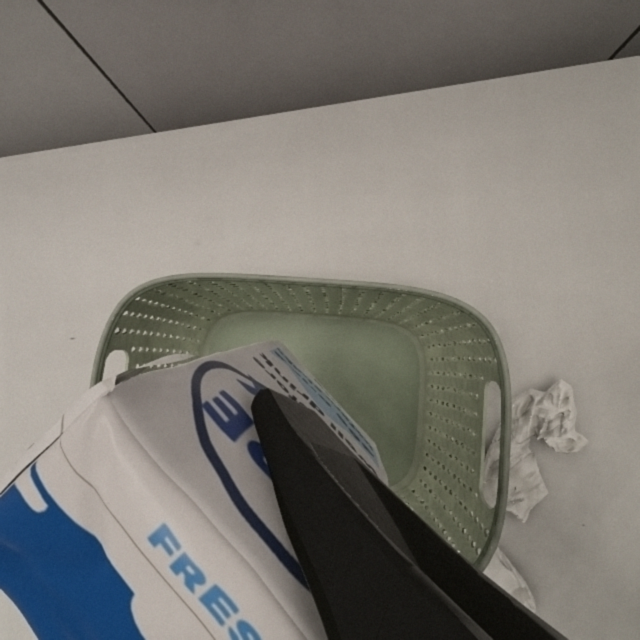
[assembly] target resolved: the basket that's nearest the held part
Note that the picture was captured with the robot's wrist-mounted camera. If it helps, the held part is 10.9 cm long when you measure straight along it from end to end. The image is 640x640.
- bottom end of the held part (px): (298, 418)
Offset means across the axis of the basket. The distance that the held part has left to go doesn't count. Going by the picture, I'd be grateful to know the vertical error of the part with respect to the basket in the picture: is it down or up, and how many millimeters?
Up, 11 mm
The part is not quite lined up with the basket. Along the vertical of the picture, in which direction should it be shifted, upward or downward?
Downward
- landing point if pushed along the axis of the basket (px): (304, 408)
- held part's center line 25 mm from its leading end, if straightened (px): (288, 433)
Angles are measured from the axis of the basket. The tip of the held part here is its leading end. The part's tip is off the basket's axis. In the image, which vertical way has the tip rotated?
Up
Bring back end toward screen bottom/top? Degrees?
Toward screen top, 4°
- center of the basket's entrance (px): (289, 429)
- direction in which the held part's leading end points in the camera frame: [0.10, -0.01, 0.99]
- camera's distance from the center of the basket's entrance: 18.5 cm
